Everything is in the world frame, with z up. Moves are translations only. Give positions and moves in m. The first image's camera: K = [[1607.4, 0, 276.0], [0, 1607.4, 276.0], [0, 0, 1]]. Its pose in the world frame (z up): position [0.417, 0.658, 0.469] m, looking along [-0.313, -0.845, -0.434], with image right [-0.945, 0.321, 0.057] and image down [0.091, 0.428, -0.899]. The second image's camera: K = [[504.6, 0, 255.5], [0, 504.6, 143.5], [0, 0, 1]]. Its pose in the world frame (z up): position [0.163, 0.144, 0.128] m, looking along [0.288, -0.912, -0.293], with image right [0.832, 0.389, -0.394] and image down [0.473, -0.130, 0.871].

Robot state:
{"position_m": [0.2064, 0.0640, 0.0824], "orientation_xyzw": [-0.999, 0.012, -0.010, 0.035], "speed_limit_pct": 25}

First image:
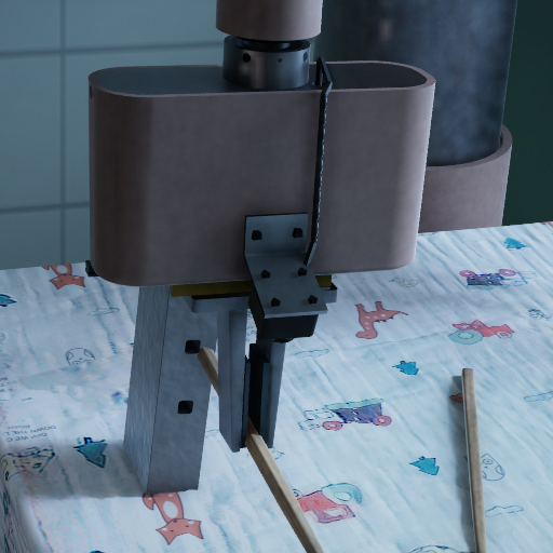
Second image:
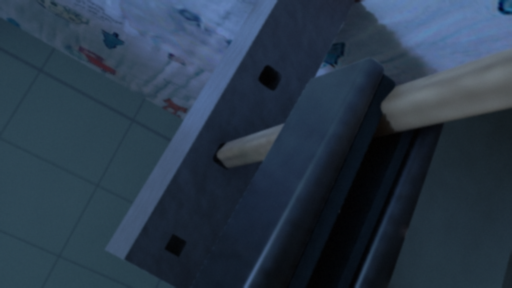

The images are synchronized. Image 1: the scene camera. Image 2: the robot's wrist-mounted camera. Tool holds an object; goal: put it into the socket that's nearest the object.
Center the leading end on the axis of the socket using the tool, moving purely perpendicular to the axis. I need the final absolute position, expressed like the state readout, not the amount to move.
[0.2091, 0.0640, 0.0800]
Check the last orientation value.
[-0.999, 0.012, -0.010, 0.035]
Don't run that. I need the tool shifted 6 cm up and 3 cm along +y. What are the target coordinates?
[0.2064, 0.0940, 0.1424]
